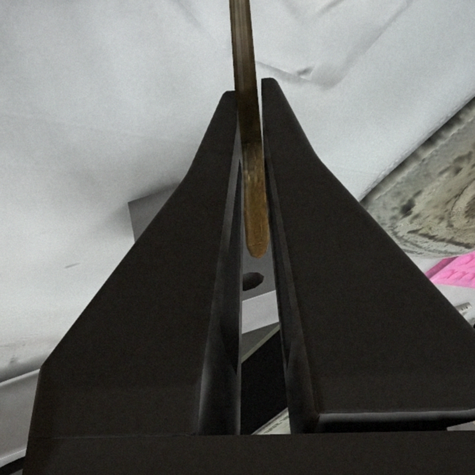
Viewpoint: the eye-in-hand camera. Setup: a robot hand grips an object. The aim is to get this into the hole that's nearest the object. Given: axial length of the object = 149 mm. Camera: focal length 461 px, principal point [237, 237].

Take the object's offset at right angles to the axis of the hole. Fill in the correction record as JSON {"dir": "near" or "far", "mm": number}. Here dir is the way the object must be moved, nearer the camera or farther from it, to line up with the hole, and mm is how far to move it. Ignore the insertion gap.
{"dir": "far", "mm": 3.4}
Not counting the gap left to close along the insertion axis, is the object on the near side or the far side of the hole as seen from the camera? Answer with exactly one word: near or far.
near
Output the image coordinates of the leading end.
[258, 256]
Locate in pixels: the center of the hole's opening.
[247, 281]
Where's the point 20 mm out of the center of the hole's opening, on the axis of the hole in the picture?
[239, 256]
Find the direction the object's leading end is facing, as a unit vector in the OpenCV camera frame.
[0.08, 0.53, 0.84]
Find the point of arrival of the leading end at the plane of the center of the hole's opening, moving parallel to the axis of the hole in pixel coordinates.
[266, 283]
